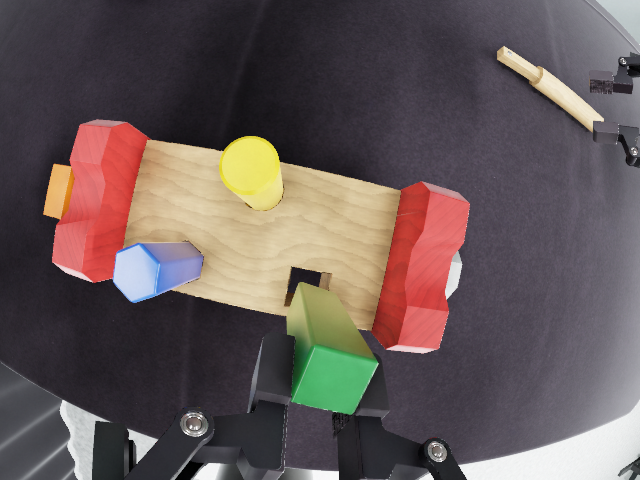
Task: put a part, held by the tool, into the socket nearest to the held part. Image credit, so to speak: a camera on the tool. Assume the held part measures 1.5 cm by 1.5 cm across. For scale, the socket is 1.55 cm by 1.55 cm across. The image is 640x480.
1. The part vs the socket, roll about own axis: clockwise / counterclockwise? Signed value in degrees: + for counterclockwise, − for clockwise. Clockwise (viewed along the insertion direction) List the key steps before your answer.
Across its leading end, its midline runs from (292, 298) to (330, 311)
Matched to the socket, that would run from (291, 301) to (331, 308)
So it's rolled about 8° clockwise
Answer: -8

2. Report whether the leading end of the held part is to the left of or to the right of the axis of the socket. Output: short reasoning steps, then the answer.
Leading end at (311, 305), socket at (307, 290)
Gap along the axis ≈ 5.0 mm
Pushed straight in, it lands at (310, 302)
Its miss has a component of 2.6 px right
Scale that way ≈ 2.6 px/mm
Offset = 2.6 / 2.6 = 1.0 mm
Answer: right

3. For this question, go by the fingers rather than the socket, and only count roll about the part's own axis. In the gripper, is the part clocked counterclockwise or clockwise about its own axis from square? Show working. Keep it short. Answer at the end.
Across its leading end, its midline runs from (292, 298) to (330, 311)
Square in the fingers, that would run from (291, 300) to (330, 309)
So it's rolled about 5° clockwise
Answer: clockwise

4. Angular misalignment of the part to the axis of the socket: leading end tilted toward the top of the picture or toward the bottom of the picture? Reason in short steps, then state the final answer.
Leading end at (311, 305)
50 mm back along its center line: (331, 374)
If it were straight, that would be at (328, 357)
The difference has a component of 17.5 px toward the bottom of the picture
At about 4.16 px/mm, that's 17.5 / 4.16 = 4.2 mm
Its tail end leans asin(4.2 / 50) = 5° that way, so its leading end points toward the top of the picture
Answer: up

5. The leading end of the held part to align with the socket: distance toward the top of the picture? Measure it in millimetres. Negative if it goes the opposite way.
4.8

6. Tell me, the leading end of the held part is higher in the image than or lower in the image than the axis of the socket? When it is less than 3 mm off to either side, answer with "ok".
lower

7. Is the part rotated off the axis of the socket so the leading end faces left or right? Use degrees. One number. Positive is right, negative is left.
-1

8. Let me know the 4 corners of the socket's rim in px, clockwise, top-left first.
(291, 266), (331, 274), (323, 312), (284, 305)

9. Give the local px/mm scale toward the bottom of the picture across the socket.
2.6

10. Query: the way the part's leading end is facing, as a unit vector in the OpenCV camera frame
[-0.11, -0.10, 0.99]

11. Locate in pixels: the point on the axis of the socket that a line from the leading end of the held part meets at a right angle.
(308, 292)
